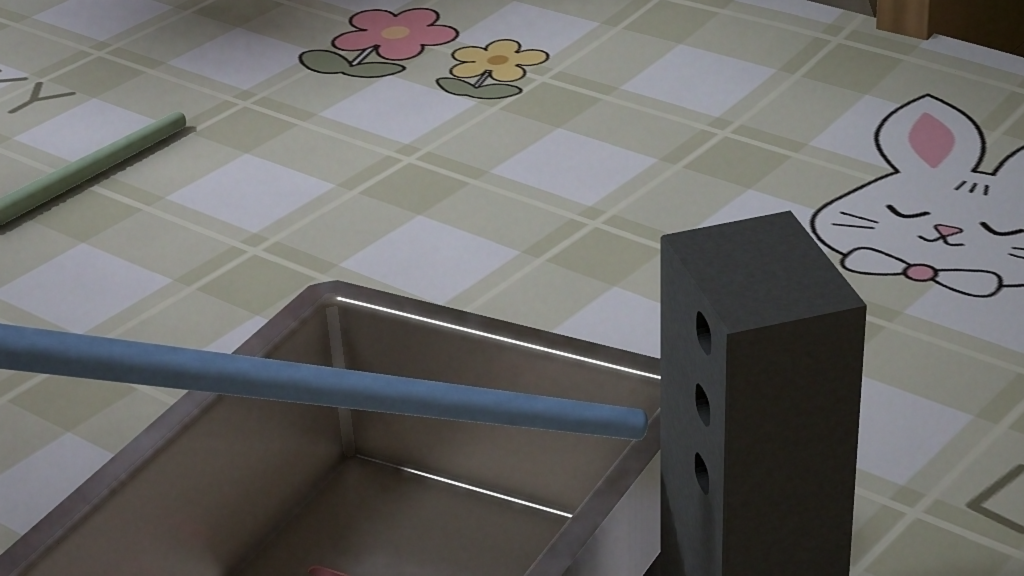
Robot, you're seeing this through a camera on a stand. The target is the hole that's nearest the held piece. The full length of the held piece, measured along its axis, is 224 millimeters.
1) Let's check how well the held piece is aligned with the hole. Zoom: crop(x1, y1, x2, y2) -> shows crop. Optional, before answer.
crop(450, 276, 750, 576)
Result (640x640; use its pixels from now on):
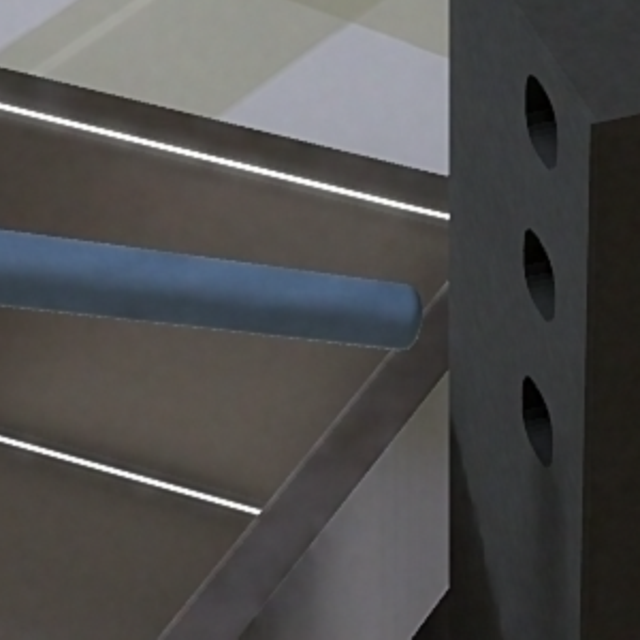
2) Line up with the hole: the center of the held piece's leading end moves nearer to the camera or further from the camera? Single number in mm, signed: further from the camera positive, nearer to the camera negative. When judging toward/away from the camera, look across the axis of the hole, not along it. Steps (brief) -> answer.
Leading end at (418, 319), hole at (539, 275)
Gap along the axis ≈ 10.1 mm
Pushed straight in, it lands at (535, 294)
Its miss has a component of 7.3 px further from the camera
Scale that way ≈ 3.6 px/mm
Offset = 7.3 / 3.6 = 2.0 mm
Answer: -2.0
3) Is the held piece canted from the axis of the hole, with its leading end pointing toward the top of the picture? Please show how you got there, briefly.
Leading end at (418, 319)
20 mm back along its center line: (177, 289)
If it were straight, that would be at (182, 369)
The difference has a component of 79.5 px toward the top of the picture
At about 12.52 px/mm, that's 79.5 / 12.52 = 6.3 mm
Its tail end leans asin(6.3 / 20) = 18° that way, so its leading end points toward the bottom of the picture
Answer: no
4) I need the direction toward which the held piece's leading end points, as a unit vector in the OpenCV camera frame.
[0.98, 0.13, 0.18]
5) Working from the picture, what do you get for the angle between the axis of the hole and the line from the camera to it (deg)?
73°
